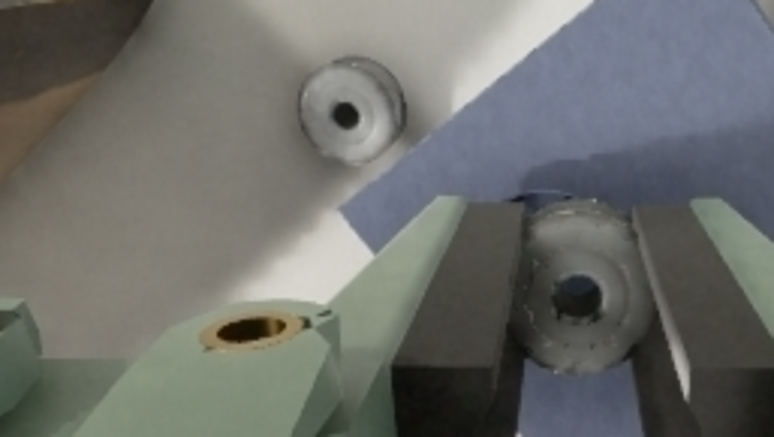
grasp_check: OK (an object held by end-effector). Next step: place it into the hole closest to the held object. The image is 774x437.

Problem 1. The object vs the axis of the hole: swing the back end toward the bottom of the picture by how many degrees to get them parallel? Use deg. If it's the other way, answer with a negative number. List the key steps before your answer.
Leading end at (578, 274)
10 mm back along its center line: (578, 294)
If it were straight, that would be at (580, 278)
The difference has a component of 15.4 px toward the bottom of the picture
At about 7.66 px/mm, that's 15.4 / 7.66 = 2.0 mm
Its back end leans asin(2.0 / 10) = 12° that way, so its leading end points toward the top of the picture
Answer: -12

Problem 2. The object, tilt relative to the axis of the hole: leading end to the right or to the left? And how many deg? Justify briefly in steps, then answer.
Leading end at (578, 274)
10 mm back along its center line: (578, 294)
If it were straight, that would be at (580, 278)
The difference has a component of 1.2 px to the left
At about 7.66 px/mm, that's 1.2 / 7.66 = 0.2 mm
Its back end leans asin(0.2 / 10) = 1° that way, so its leading end points to the right
Answer: Right, 1°

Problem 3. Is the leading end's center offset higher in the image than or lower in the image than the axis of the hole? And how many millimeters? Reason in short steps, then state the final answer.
Leading end at (578, 274), hole at (543, 274)
Gap along the axis ≈ 4.5 mm
Pushed straight in, it lands at (577, 273)
Its miss has a component of 1.6 px toward the top of the picture
Scale that way ≈ 6.7 px/mm
Offset = 1.6 / 6.7 = 0.2 mm
Answer: Higher, 0.2 mm
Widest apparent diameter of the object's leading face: 153 px
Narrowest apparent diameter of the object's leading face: 148 px
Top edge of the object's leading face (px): (578, 197)
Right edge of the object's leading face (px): (654, 274)
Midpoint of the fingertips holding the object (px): (578, 283)
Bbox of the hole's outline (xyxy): [459, 189, 627, 357]
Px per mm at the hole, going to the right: 6.7
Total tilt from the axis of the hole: 12°
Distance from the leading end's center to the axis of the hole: 5.0 mm
